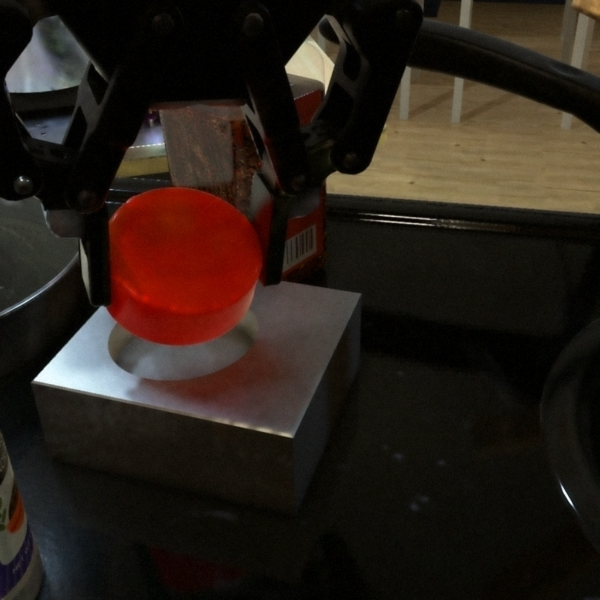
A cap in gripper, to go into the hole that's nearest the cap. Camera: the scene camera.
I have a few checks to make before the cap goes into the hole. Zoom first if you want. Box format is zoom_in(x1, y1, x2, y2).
zoom_in(60, 200, 350, 490)
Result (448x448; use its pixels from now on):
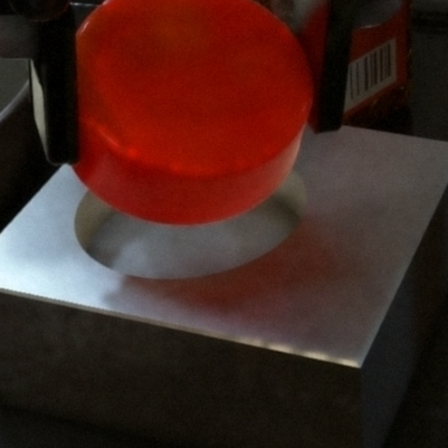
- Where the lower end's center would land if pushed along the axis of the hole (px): [190, 206]
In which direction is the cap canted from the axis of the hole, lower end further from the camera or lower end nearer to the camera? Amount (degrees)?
24° further
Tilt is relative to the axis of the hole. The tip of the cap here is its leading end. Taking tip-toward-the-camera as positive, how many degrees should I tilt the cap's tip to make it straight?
24 degrees
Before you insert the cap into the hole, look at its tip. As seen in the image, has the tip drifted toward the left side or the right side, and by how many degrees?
The left side, 10 degrees
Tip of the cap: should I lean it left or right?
Right.
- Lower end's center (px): [181, 128]
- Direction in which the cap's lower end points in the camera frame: [-0.23, 0.55, 0.80]
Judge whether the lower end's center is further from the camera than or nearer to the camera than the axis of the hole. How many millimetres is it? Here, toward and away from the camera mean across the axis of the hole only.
0.1 mm nearer
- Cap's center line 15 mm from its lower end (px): [188, 91]
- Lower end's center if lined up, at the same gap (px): [181, 128]
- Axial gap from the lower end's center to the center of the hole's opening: 22.8 mm
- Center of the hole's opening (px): [190, 206]
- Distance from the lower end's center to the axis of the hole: 0.1 mm
